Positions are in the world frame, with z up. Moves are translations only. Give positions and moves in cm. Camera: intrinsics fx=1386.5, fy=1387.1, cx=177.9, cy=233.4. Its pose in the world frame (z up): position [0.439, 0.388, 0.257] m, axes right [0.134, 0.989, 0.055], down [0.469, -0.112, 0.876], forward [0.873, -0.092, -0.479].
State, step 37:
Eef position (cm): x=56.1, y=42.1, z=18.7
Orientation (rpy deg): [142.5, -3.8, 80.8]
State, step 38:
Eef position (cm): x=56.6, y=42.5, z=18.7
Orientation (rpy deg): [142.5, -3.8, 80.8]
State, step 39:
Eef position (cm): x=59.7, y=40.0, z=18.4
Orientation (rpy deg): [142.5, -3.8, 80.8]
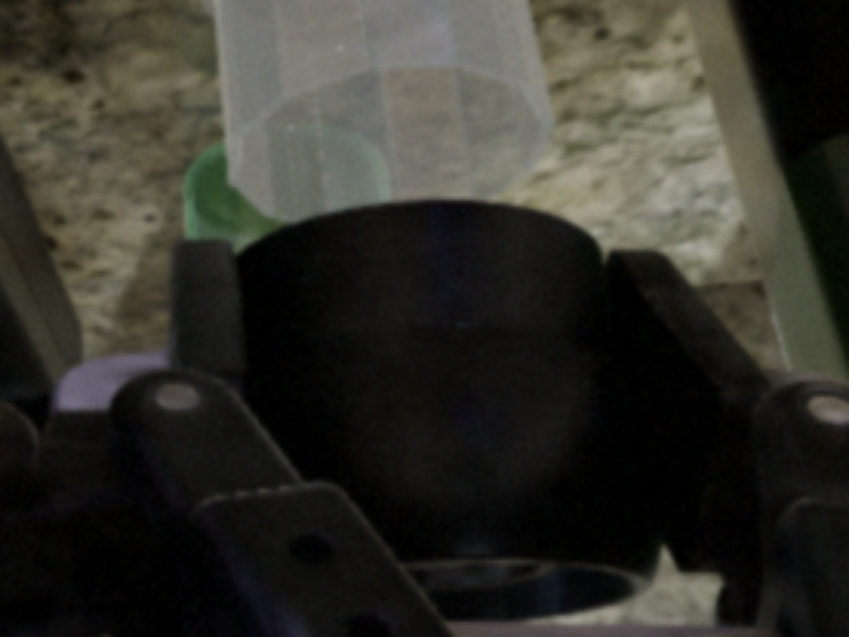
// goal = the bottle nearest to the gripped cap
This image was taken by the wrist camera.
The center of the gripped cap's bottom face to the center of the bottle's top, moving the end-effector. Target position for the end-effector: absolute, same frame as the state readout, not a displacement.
x=59.2, y=39.9, z=16.9
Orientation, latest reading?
[142.5, -3.8, 80.8]
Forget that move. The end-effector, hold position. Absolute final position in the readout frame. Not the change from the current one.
x=59.7, y=40.0, z=18.4
